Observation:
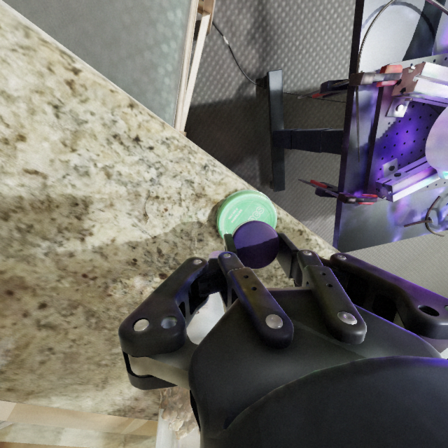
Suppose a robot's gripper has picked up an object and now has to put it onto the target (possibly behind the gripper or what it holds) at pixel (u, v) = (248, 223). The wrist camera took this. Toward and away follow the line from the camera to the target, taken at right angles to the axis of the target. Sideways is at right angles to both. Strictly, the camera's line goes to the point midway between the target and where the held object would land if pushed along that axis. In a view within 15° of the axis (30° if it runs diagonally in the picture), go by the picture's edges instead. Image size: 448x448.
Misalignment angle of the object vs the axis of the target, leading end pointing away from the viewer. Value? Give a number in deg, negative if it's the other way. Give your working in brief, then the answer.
If it were straight, the object would be seen about 35° from end-on
It's seen about 14° from end-on
Its tail end leans 35 - 14 = 21° toward the viewer, so its leading end points away from the viewer
So: 21
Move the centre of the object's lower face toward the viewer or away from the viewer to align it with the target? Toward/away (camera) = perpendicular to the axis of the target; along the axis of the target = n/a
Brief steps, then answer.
Leading end at (252, 242), target at (248, 223)
Gap along the axis ≈ 51.6 mm
Pushed straight on, it lands at (239, 219)
Its miss has a component of 7.7 px toward the viewer
Scale that way ≈ 0.78 px/mm
Offset = 7.7 / 0.78 = 9.9 mm
So: Away
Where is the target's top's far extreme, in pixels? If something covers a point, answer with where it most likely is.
(260, 245)
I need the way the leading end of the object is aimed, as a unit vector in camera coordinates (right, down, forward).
[-0.05, -0.06, 1.00]
